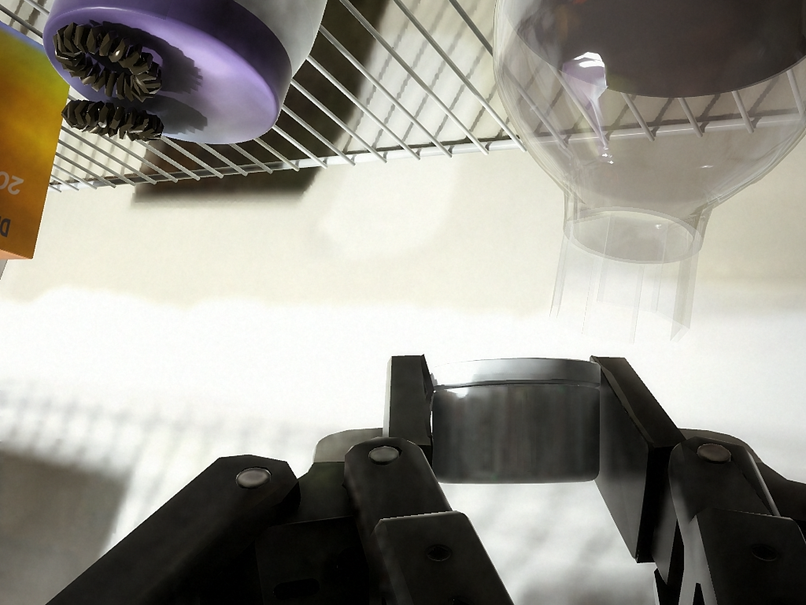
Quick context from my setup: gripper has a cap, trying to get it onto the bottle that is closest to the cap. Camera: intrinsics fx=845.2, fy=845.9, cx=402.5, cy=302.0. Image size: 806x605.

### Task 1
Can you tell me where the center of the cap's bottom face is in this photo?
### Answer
[514, 367]
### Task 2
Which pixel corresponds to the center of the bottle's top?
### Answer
[616, 325]
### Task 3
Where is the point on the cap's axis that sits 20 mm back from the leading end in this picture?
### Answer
[518, 478]
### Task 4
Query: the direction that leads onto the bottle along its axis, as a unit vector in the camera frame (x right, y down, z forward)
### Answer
[0.22, -0.94, 0.28]
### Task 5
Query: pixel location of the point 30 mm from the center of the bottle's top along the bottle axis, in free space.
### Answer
[591, 483]
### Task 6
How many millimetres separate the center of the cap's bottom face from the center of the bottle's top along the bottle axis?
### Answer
12.3 mm
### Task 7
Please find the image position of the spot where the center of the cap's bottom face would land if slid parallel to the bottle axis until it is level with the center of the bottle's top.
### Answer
[525, 304]
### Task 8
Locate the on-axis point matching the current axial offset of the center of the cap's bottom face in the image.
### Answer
[606, 388]
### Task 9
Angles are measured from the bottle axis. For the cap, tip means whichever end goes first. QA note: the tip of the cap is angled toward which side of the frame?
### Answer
Left
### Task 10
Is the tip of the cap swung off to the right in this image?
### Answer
No.
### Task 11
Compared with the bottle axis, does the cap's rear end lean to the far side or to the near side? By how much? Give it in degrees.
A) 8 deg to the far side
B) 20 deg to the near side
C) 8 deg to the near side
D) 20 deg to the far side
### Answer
A
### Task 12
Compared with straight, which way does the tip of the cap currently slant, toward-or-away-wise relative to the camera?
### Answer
Toward the camera
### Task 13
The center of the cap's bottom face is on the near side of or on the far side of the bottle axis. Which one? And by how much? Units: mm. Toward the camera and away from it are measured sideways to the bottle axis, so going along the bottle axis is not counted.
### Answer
near side, 3.3 mm
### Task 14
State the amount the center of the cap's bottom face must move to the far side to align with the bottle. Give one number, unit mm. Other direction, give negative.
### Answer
3.3
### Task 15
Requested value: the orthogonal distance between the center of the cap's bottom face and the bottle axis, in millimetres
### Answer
17.4 mm
